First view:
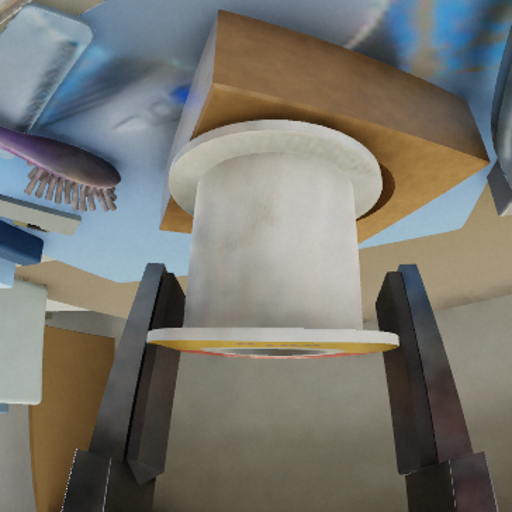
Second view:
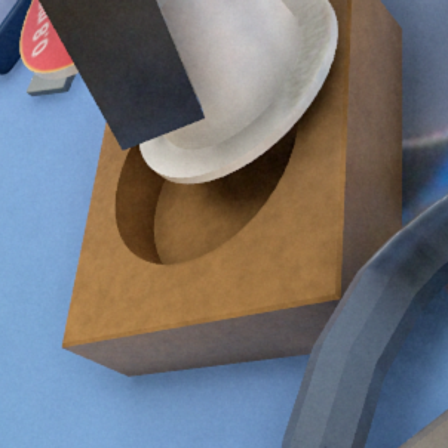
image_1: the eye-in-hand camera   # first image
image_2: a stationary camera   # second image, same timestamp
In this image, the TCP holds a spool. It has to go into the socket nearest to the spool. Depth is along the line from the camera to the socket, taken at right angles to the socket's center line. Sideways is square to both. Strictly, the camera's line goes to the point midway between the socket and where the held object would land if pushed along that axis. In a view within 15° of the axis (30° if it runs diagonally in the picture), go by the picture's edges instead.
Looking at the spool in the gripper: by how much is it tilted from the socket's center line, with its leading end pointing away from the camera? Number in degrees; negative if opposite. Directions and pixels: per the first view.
2

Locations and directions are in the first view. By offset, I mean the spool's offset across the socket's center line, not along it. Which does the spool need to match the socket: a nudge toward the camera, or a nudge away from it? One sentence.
It needs a nudge away from the camera.
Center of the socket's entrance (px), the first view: [305, 200]
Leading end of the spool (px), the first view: [275, 187]
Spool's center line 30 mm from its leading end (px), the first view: [273, 315]
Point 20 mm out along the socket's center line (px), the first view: [311, 270]
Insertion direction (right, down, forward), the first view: [-0.06, -0.90, 0.43]
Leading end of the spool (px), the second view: [233, 83]
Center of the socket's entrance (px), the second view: [198, 158]
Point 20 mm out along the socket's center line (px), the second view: [135, 110]
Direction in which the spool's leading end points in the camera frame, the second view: [0.66, 0.45, 0.60]
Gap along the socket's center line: 3.3 mm
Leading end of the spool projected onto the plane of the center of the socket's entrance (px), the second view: [242, 91]
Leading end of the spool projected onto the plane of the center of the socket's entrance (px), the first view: [274, 175]

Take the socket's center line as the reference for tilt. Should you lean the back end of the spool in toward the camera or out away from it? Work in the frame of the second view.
toward
